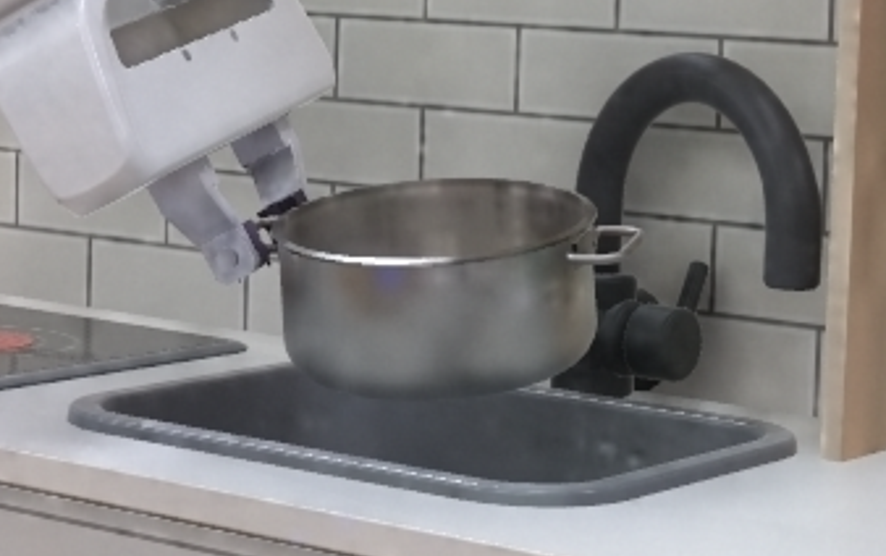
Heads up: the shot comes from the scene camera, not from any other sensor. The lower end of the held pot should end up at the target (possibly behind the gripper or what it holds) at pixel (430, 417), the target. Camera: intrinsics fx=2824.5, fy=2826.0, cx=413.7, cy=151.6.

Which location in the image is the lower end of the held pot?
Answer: (442, 360)
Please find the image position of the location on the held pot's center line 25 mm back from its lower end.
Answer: (438, 296)
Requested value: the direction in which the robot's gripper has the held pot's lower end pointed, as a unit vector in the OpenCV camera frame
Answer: [0.06, 0.97, 0.23]
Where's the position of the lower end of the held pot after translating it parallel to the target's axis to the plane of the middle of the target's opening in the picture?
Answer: (440, 420)
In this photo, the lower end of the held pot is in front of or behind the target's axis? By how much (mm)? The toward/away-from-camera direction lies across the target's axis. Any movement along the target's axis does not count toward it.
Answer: Can't tell exactly from this view: somewhere between 14.0 mm in front and 9.0 mm behind. I'd look again from closer, or from another side.
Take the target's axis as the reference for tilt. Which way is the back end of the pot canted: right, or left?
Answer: It's canted left.
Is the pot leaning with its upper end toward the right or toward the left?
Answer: Its upper end is leaning toward the left.
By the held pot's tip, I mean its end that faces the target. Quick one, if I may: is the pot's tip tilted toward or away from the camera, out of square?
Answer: Away
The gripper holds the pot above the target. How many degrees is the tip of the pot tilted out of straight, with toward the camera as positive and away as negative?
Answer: -9°
